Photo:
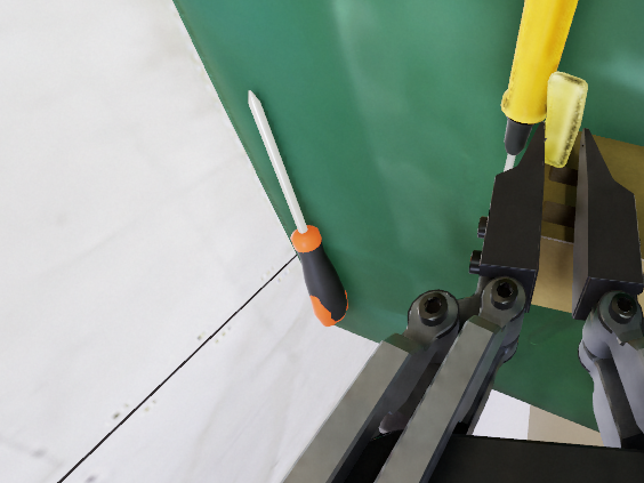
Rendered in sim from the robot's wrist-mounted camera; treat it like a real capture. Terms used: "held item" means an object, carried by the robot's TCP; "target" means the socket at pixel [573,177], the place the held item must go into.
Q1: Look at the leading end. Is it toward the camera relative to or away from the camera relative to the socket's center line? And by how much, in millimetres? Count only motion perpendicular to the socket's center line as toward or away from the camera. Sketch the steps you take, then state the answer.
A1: Leading end at (550, 162), socket at (573, 177)
Gap along the axis ≈ 0.9 mm
Pushed straight in, it lands at (550, 164)
Its miss has a component of 6.1 px away from the camera
Scale that way ≈ 1.81 px/mm
Offset = 6.1 / 1.81 = 3.4 mm
Final answer: away, 3.4 mm

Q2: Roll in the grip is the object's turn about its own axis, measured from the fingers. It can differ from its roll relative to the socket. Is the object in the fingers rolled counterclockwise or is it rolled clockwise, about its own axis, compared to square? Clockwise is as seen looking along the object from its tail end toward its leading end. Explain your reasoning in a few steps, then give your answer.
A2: Across its leading end, its midline runs from (536, 158) to (564, 167)
Square in the fingers, that would run from (536, 159) to (564, 165)
So it's rolled about 13° clockwise
Final answer: clockwise

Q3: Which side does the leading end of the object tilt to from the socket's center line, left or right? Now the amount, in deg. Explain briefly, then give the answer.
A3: Leading end at (550, 162)
30 mm back along its center line: (568, 91)
If it were straight, that would be at (568, 91)
The difference has a component of 0.1 px right
At about 3.16 px/mm, that's 0.1 / 3.16 = 0.0 mm
Its tail end leans asin(0.0 / 30) = 0° that way
Final answer: 0 degrees

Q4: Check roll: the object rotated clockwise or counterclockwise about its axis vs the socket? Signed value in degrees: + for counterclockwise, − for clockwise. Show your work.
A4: Across its leading end, its midline runs from (536, 158) to (564, 167)
Matched to the socket, that would run from (536, 159) to (564, 165)
So it's rolled about 8° clockwise
Final answer: -8

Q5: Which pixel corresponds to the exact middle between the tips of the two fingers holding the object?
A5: (564, 130)

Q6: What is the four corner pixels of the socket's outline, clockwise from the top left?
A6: (551, 163), (597, 174), (596, 191), (547, 180)

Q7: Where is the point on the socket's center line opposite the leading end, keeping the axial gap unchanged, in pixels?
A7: (573, 175)
